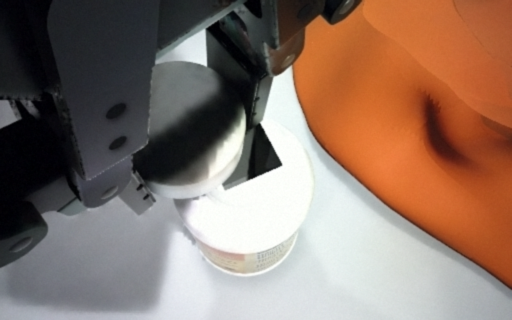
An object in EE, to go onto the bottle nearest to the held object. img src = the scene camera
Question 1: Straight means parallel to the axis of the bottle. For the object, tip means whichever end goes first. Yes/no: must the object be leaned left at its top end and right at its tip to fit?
yes

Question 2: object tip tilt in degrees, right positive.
-3

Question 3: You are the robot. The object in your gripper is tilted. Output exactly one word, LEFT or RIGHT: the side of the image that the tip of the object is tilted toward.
LEFT

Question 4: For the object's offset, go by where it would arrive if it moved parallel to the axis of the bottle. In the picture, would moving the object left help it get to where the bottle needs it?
No

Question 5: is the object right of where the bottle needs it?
no

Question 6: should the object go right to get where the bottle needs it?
yes

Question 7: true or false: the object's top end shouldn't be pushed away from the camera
false

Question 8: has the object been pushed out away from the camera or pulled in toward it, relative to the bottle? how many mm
pushed out away from the camera, 5.4 mm

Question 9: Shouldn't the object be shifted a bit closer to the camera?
Yes
